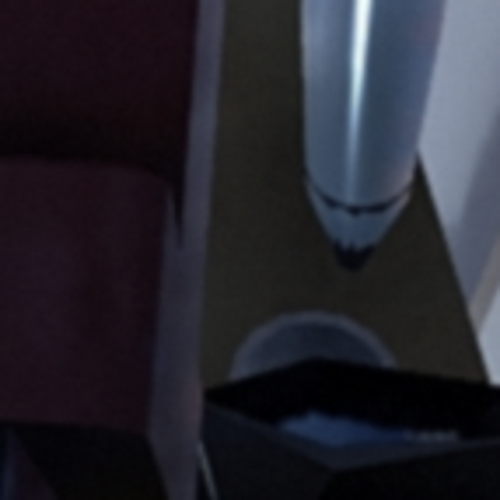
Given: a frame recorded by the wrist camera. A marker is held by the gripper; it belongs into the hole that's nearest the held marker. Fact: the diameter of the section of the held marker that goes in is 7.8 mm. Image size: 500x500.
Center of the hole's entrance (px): (315, 382)
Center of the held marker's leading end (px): (352, 258)
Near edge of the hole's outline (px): (304, 443)
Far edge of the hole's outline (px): (325, 323)
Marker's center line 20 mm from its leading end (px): (368, 67)
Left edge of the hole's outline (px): (244, 370)
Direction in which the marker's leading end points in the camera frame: [-0.09, 0.68, 0.72]
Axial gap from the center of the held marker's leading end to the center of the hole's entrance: 3 mm
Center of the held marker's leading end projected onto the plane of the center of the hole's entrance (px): (347, 284)

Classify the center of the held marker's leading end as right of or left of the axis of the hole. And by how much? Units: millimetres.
Right, 1 mm

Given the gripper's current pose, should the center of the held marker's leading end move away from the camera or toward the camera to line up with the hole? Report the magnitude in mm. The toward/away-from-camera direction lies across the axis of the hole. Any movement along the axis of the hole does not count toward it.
Toward, 8 mm

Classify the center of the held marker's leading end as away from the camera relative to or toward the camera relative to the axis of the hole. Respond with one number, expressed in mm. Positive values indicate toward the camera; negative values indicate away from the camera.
-8

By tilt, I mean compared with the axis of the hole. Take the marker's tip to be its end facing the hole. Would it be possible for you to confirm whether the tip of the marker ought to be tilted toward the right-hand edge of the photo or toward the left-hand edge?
It ought to be tilted toward the left-hand edge.

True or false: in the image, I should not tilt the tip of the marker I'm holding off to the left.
False

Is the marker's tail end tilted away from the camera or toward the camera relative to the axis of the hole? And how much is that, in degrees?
Toward, 1°
